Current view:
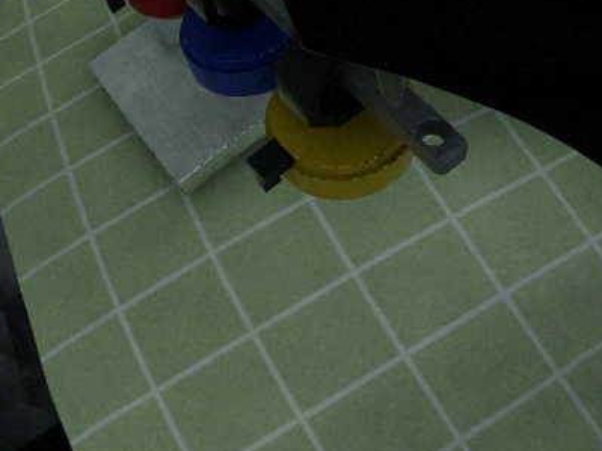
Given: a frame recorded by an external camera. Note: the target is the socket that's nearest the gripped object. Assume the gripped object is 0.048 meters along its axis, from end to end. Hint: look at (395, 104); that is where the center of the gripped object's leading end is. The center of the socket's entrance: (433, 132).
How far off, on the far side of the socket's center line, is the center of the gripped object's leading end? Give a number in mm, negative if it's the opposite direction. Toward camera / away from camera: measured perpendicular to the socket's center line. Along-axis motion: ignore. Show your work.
Lower end at (395, 104), socket at (433, 132)
Gap along the axis ≈ 9.1 mm
Pushed straight in, it lands at (395, 126)
Its miss has a component of 3.3 px away from the camera
Scale that way ≈ 3.64 px/mm
Offset = 3.3 / 3.64 = 0.9 mm
Final answer: 0.9

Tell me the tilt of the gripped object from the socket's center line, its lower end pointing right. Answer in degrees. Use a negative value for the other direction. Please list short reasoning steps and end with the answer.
Lower end at (395, 104)
10 mm back along its center line: (390, 75)
If it were straight, that would be at (396, 76)
The difference has a component of 6.1 px left
At about 4.91 px/mm, that's 6.1 / 4.91 = 1.2 mm
Its back end leans asin(1.2 / 10) = 7° that way, so its lower end points right
Final answer: 7
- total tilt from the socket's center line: 7 deg
